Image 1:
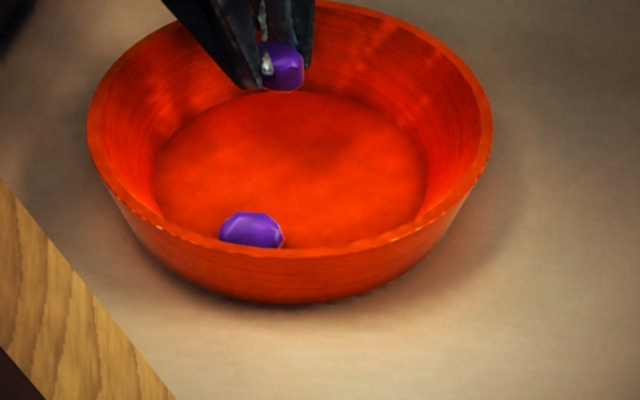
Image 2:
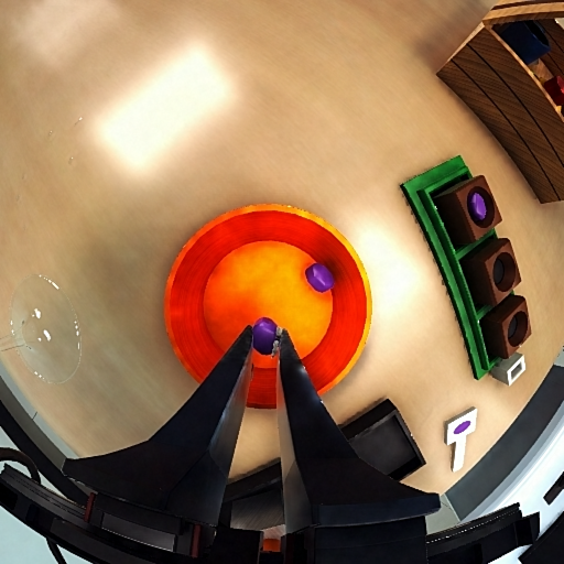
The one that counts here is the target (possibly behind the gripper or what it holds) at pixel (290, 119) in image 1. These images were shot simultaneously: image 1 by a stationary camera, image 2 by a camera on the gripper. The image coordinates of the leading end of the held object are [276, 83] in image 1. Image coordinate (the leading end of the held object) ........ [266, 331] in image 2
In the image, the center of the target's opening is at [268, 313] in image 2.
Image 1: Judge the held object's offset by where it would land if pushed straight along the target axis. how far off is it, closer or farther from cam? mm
farther, 5.8 mm

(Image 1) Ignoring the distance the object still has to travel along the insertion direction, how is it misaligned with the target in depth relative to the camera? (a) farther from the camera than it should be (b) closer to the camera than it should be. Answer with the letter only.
a

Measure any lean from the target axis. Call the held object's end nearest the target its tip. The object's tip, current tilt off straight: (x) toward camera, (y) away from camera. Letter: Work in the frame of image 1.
x

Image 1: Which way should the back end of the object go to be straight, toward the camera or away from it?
Toward the camera, by 9°.

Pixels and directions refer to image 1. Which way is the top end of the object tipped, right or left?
It's tipped left.

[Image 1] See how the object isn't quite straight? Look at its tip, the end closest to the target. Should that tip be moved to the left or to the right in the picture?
Left

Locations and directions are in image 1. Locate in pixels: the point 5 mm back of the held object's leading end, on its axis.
[275, 64]

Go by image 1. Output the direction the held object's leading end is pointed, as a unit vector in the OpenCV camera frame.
[0.03, 0.84, 0.53]

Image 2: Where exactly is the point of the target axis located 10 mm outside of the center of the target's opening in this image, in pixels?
[269, 318]

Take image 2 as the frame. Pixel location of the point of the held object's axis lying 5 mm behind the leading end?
[265, 336]

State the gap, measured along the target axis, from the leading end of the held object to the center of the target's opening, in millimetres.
6.1 mm

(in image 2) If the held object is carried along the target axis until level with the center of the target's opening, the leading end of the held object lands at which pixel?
[265, 328]

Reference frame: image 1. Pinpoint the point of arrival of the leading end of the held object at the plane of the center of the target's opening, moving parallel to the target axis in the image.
[276, 103]
